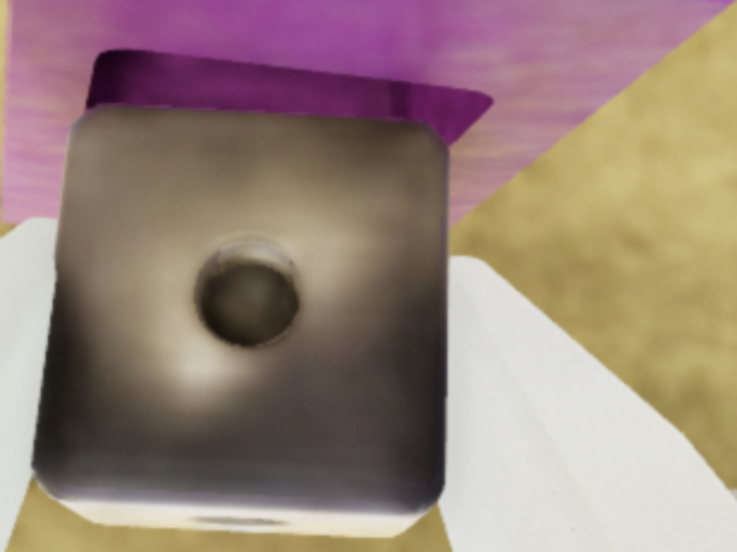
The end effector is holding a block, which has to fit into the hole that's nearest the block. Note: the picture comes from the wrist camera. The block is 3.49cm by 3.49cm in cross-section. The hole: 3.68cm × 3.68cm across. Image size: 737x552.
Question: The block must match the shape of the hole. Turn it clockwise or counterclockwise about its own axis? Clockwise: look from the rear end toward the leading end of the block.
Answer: clockwise
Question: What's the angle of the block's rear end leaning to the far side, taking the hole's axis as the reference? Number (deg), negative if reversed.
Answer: -1
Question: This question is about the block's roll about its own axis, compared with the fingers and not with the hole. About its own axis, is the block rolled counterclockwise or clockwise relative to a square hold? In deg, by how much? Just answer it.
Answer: counterclockwise, 4°
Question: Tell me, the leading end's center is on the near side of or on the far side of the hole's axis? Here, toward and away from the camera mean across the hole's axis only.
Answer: far side
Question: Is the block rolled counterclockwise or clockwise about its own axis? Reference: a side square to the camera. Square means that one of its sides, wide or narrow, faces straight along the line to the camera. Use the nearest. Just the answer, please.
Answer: counterclockwise
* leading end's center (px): (263, 159)
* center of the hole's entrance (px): (269, 130)
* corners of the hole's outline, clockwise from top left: (98, 44), (504, 93), (399, 195), (73, 160)
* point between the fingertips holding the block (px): (247, 330)
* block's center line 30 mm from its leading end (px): (243, 466)
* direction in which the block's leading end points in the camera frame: [0.04, -0.93, 0.37]
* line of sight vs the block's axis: 73°
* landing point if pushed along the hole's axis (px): (264, 135)
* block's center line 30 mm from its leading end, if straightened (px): (242, 466)
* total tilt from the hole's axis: 1°
